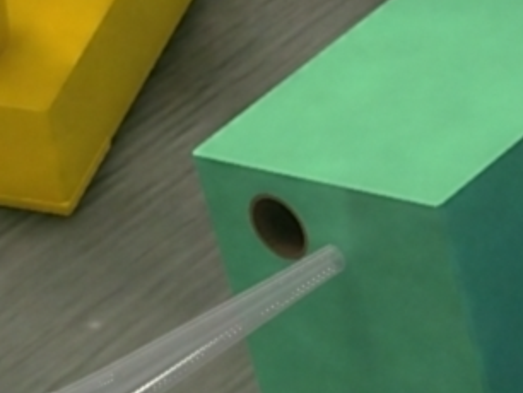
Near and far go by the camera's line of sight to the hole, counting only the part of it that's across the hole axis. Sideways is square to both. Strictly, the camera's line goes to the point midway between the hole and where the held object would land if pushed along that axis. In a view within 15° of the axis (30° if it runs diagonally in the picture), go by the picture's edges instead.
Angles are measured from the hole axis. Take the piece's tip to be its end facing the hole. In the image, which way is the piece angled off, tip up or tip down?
Tip down
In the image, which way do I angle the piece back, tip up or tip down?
Tip up
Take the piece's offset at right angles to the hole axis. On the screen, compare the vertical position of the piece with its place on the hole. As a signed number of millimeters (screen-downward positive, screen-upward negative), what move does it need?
-6.6 mm
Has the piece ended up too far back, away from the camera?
No
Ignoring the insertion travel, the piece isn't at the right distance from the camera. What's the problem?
It's too close to the camera.
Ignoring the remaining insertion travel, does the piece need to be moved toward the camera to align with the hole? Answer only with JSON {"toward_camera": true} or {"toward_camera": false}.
{"toward_camera": false}
